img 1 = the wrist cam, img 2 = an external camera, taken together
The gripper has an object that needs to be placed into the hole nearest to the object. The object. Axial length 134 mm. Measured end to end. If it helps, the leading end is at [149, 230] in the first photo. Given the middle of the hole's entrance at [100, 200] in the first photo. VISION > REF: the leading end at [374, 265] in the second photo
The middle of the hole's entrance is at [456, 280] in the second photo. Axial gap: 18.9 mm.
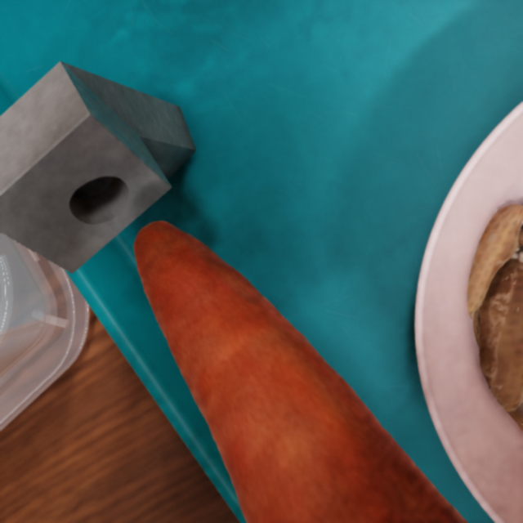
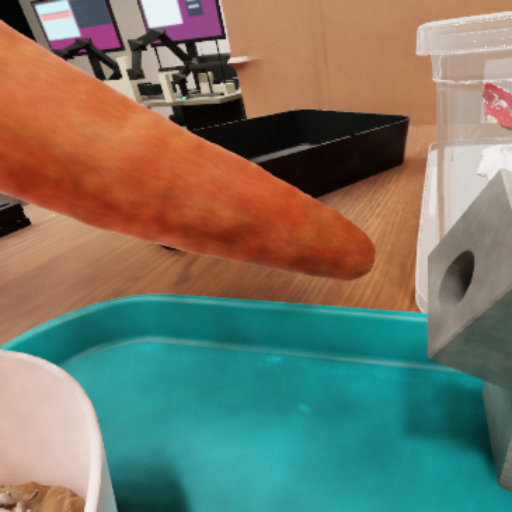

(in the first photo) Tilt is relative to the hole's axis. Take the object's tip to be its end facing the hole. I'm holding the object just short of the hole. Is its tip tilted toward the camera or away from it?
Away from the camera.
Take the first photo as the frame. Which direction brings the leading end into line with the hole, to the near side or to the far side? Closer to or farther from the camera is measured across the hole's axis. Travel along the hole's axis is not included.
far side
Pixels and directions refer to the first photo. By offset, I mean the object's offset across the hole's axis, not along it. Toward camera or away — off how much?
2.8 mm toward the camera.
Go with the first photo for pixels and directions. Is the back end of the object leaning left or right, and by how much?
Right, 2°
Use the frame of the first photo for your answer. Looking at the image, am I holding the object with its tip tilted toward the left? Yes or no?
Yes
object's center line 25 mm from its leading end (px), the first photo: [199, 307]
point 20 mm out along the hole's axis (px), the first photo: [128, 256]
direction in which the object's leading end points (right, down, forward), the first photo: [-0.48, -0.59, 0.66]
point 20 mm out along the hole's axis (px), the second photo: [371, 242]
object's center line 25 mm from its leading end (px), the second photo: [248, 209]
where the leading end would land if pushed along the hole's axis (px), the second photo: [459, 302]
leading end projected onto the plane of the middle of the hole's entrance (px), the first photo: [121, 179]
